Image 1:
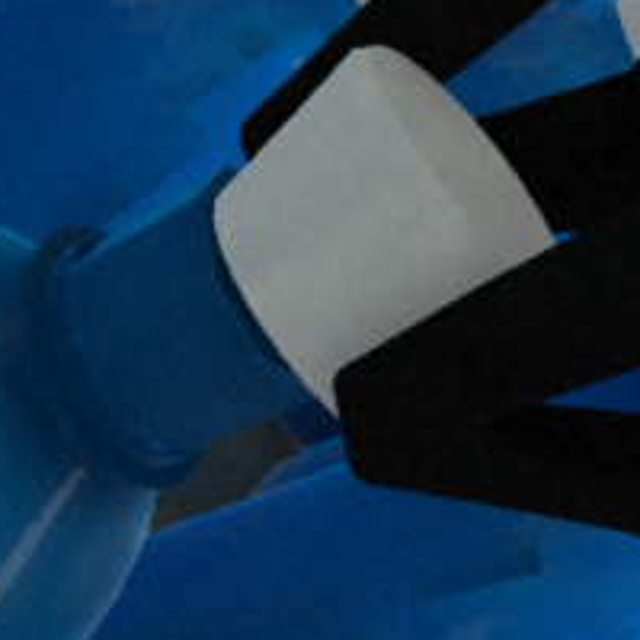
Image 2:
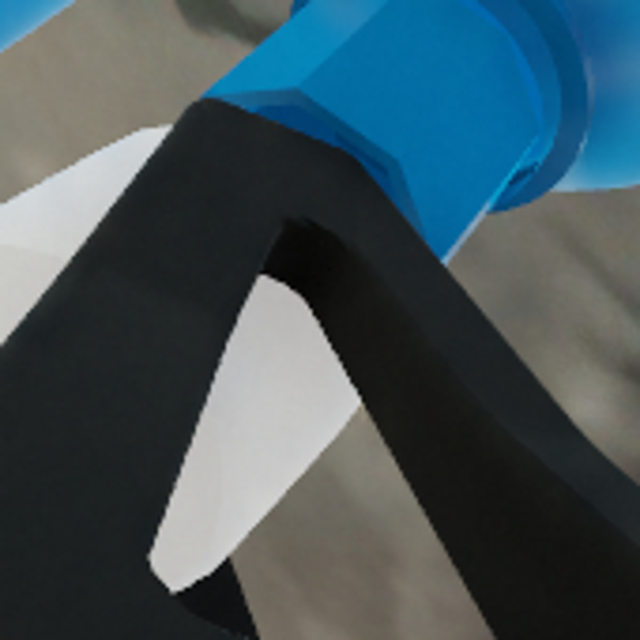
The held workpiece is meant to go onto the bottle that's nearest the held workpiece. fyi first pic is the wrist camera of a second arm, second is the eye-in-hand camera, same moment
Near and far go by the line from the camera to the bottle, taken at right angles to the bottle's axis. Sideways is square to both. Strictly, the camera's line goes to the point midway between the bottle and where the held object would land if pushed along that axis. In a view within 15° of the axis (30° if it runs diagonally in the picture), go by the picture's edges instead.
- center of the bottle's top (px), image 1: [273, 278]
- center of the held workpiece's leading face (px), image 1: [320, 314]
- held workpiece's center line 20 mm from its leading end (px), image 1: [448, 194]
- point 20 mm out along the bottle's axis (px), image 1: [410, 208]
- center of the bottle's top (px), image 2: [297, 216]
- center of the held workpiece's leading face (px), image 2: [207, 300]
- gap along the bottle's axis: 7.0 mm
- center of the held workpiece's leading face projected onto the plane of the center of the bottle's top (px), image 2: [253, 254]
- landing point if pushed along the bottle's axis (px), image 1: [273, 336]
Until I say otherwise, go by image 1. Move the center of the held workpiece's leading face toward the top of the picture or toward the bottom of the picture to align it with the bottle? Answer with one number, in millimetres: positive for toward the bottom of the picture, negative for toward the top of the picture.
-5.2
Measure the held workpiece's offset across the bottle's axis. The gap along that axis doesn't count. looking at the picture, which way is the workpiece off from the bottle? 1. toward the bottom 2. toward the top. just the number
1
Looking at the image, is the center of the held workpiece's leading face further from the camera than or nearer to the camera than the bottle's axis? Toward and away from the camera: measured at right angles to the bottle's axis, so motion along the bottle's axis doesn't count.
nearer
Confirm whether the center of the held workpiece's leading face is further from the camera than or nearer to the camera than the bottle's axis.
nearer
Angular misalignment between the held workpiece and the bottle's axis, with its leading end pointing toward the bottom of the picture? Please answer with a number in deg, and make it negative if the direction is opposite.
14
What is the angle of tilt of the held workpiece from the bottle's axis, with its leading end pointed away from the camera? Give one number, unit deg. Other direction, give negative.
-8
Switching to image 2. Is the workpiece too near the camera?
No
